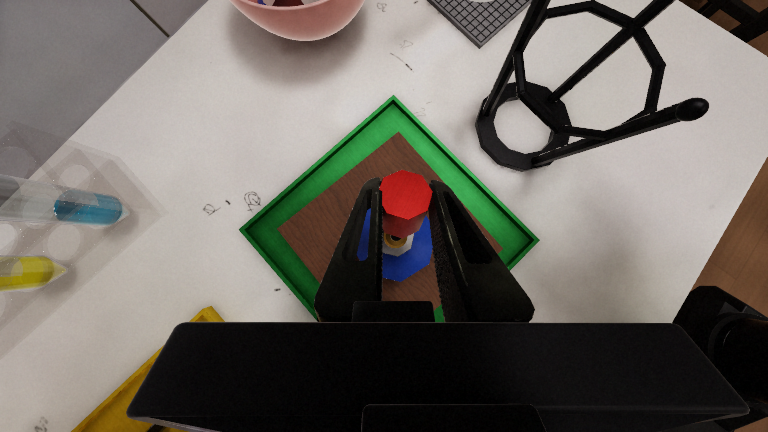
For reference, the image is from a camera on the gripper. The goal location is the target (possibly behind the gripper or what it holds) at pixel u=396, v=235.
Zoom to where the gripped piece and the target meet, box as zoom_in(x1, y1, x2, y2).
zoom_in(350, 160, 450, 260)
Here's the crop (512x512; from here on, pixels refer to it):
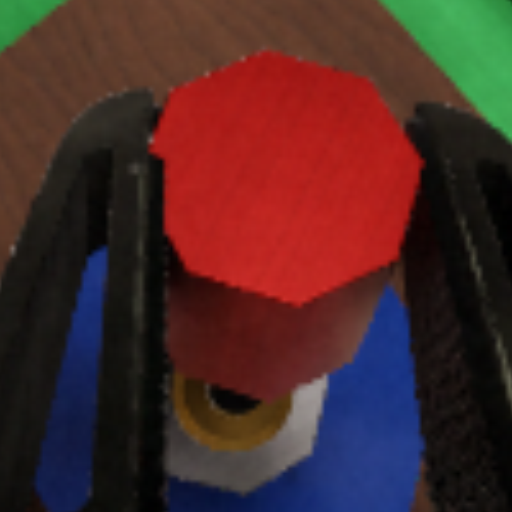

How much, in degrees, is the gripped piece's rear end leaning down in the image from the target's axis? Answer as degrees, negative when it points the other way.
-16

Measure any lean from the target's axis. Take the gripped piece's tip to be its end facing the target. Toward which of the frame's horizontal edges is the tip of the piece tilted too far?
Toward the bottom edge

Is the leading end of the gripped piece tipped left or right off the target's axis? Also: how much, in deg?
1 degree left

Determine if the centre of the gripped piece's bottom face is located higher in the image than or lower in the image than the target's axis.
Higher

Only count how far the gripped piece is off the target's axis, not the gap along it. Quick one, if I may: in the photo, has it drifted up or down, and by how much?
Up, 9.6 mm
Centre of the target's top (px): (237, 386)
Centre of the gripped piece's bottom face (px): (256, 288)
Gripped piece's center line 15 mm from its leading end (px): (269, 229)
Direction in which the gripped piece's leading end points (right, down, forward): [-0.02, 0.39, 0.92]
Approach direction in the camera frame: [0.00, 0.13, 0.99]
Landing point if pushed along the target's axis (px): (246, 308)
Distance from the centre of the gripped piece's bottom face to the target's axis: 9.6 mm
